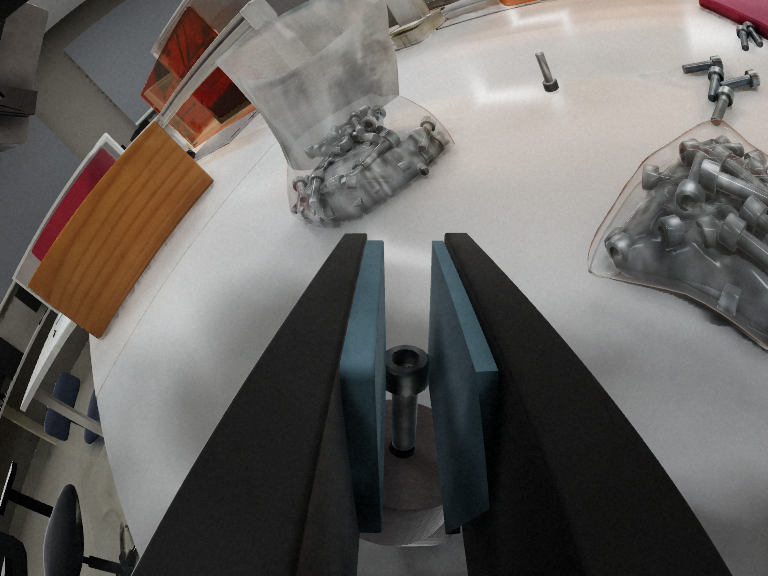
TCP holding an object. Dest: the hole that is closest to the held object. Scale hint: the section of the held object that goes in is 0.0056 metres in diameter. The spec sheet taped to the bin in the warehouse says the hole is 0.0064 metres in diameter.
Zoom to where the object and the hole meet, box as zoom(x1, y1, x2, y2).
zoom(300, 320, 470, 490)
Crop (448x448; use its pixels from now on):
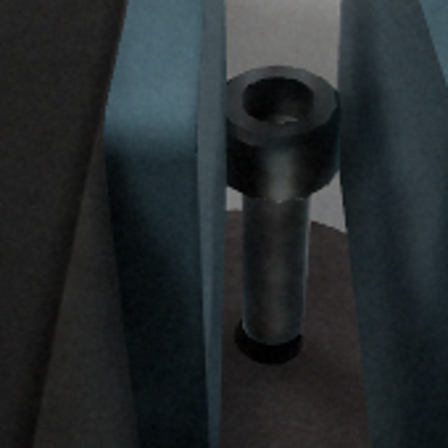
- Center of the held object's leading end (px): [272, 324]
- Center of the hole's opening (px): [268, 338]
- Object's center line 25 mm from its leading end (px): [277, 110]
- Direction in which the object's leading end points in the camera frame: [0.02, 0.89, 0.45]
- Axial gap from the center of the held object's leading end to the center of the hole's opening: 2 mm
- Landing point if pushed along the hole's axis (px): [268, 339]
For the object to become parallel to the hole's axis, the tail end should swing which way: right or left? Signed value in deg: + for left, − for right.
-8.7
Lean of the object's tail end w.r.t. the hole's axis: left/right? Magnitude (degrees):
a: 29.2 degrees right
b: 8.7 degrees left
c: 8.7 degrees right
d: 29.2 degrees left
b
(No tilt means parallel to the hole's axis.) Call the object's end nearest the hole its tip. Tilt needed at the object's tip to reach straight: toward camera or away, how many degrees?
Toward, 2.5°
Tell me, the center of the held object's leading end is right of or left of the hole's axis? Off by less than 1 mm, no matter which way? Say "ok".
ok
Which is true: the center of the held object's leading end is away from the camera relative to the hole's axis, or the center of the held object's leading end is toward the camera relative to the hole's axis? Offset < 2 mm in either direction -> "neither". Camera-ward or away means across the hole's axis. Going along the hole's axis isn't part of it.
neither
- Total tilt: 9.1 degrees
